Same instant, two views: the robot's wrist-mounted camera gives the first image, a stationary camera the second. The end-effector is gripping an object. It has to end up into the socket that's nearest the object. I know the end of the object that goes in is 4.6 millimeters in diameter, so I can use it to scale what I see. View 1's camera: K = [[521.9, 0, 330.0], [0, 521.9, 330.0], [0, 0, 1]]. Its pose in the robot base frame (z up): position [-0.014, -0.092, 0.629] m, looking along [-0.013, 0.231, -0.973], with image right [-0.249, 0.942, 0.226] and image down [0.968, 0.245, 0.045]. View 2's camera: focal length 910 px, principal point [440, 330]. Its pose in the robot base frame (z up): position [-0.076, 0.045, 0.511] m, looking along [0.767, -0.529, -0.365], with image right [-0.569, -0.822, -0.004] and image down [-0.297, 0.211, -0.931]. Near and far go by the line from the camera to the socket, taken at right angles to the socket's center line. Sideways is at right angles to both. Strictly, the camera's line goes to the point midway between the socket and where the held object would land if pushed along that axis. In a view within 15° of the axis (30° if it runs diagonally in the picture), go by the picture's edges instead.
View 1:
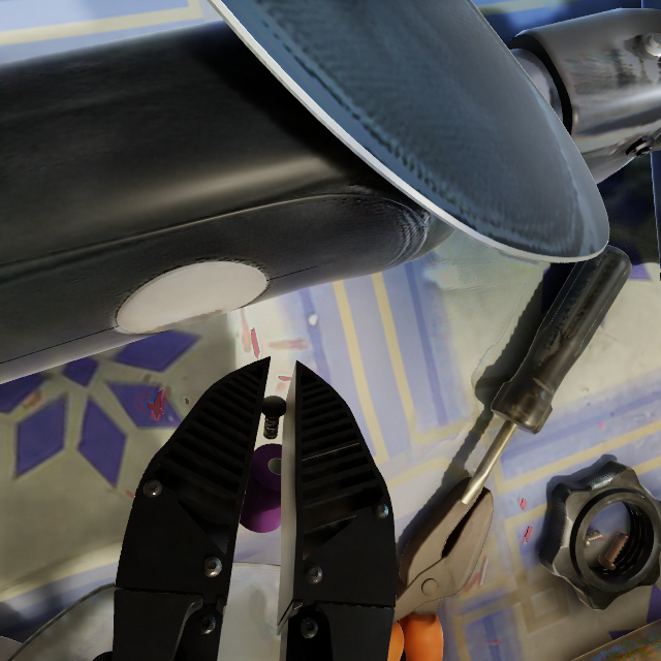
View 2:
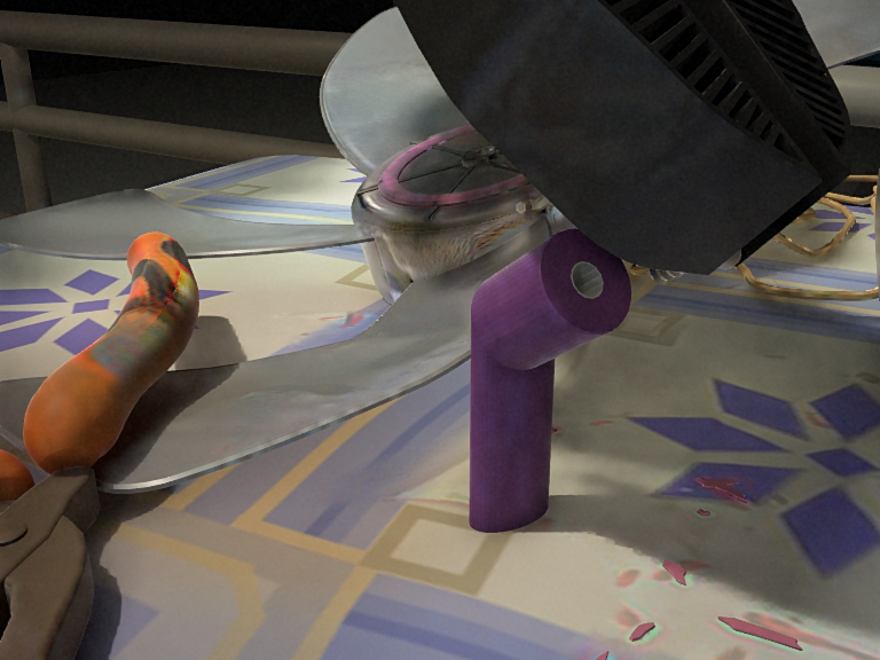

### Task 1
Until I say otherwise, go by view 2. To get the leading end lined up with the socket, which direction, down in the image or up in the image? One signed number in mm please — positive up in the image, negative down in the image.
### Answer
4.2
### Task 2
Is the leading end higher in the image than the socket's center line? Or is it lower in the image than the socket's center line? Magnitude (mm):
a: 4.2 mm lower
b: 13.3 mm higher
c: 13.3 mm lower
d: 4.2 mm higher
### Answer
a
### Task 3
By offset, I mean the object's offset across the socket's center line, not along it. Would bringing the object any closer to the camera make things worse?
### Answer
No
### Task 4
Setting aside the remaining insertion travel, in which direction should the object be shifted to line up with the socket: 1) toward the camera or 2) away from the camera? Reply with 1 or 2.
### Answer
1
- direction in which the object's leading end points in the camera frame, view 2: [-0.62, 0.31, 0.72]
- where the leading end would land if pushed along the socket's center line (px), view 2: [616, 292]
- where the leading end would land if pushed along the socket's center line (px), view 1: [263, 455]
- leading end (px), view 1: [269, 438]
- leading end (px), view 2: [648, 275]
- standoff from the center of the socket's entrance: 8.4 mm
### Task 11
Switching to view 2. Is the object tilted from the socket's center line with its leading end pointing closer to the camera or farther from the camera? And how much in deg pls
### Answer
closer, 11°
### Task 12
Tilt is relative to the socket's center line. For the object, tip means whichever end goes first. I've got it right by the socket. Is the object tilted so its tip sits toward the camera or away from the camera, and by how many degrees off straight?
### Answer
Tip toward the camera, 11°
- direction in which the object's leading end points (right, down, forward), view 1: [-0.14, 0.81, 0.57]
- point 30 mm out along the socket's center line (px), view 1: [306, 402]
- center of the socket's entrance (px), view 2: [587, 280]
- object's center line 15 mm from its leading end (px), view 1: [273, 404]
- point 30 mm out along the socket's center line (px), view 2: [713, 208]
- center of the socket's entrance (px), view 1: [278, 466]
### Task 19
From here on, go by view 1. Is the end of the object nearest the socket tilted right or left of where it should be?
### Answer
right
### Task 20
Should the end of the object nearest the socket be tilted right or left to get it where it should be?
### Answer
left
